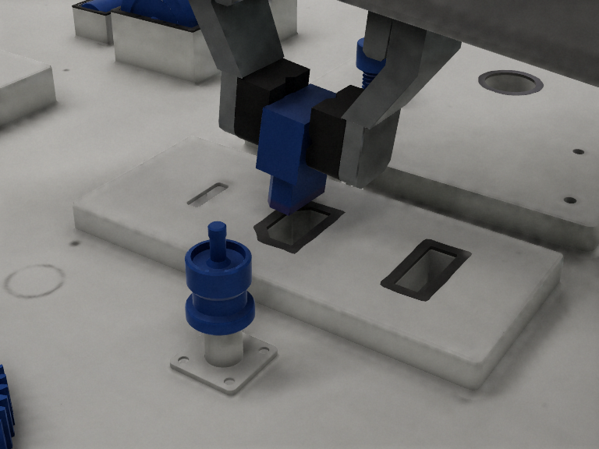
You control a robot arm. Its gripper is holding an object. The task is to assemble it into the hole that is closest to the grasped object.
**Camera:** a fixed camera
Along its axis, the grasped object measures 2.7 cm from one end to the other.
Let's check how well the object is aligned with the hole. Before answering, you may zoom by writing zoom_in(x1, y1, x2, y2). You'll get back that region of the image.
zoom_in(180, 40, 410, 270)
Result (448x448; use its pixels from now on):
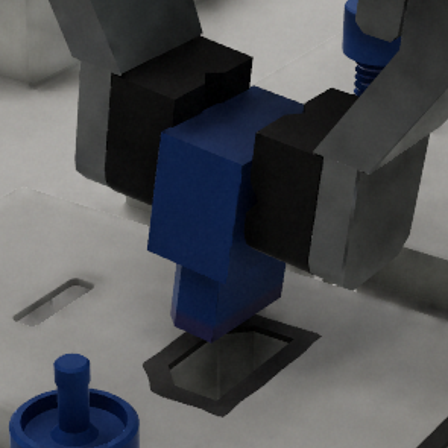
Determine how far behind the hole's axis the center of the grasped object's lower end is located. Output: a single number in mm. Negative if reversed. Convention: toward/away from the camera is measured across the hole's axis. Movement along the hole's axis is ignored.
6.2
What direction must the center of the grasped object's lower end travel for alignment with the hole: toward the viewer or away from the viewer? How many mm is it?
toward, 6.2 mm
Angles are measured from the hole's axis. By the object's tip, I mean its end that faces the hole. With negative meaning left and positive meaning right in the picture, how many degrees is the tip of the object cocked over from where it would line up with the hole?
-6.5°
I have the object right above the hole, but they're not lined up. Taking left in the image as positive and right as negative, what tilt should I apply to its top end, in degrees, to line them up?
6.5°
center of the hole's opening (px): (224, 357)
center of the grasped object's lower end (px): (222, 308)
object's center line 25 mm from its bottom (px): (246, 136)
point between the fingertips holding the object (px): (238, 225)
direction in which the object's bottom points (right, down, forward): [-0.12, 0.85, 0.52]
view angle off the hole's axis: 58.7 degrees
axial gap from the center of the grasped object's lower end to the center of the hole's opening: 3.8 mm
